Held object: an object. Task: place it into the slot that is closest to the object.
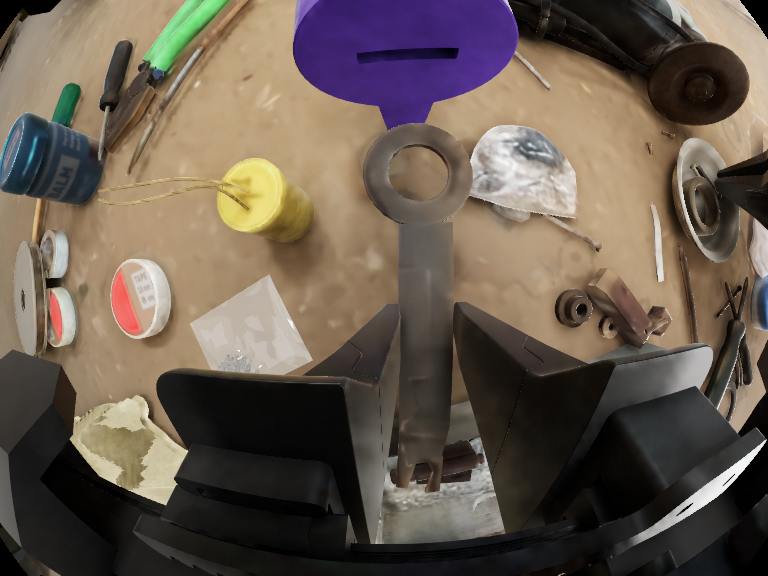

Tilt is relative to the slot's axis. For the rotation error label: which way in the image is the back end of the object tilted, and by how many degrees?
Left, 4.1°
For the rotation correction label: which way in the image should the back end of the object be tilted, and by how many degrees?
Right, 4.1°
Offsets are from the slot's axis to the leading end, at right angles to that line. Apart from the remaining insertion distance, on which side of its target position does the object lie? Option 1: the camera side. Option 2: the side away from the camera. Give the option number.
2
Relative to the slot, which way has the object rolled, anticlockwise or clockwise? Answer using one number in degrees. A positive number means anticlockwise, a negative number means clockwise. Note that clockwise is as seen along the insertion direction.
-0.9
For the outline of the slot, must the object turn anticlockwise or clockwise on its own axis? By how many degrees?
Anticlockwise, 0.9°
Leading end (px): x=416, y=124
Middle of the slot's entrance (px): x=407, y=54
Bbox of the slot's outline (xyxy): [355, 47, 459, 64]
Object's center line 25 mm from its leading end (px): x=418, y=187
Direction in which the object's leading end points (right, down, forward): [-0.01, -1.00, -0.05]
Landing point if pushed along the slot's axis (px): x=408, y=67
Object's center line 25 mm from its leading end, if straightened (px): x=423, y=186
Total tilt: 4.1°
